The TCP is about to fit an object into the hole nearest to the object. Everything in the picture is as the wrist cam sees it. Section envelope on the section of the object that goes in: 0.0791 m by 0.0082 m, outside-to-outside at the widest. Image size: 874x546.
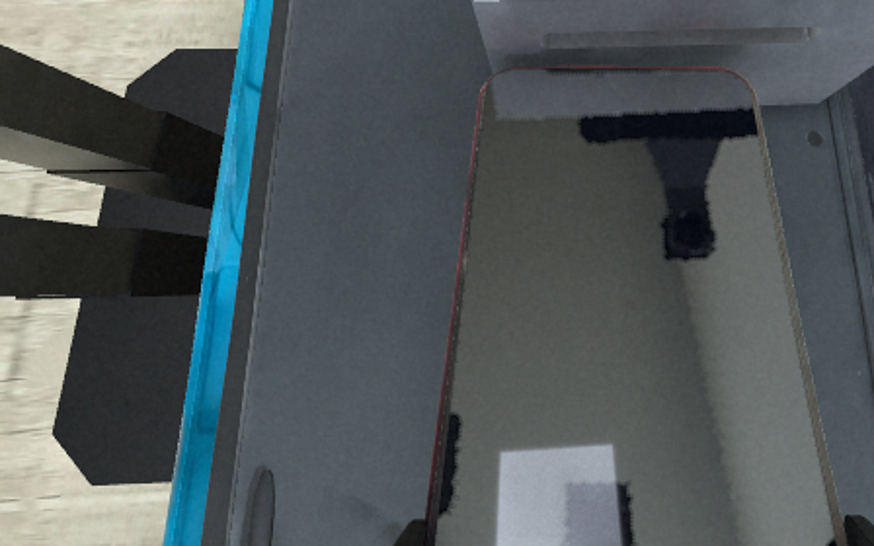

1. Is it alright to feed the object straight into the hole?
Not yet. Swing the object's rear end 13.9 degrees farther from the camera, pivoting on its leading end. Shift the object 19.5 mm right and 3.8 mm closer to the camera. Then push it straight in.
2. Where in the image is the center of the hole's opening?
(682, 37)
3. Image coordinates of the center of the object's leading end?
(616, 70)
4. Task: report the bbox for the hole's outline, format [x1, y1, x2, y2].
[540, 26, 826, 49]
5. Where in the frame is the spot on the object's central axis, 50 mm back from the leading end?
(627, 232)
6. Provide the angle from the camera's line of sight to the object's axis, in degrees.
52.4 degrees
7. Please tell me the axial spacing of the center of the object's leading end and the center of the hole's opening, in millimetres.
5.8 mm
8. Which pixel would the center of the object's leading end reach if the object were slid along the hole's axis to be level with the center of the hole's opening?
(615, 52)
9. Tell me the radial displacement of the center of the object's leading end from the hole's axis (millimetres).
19.9 mm
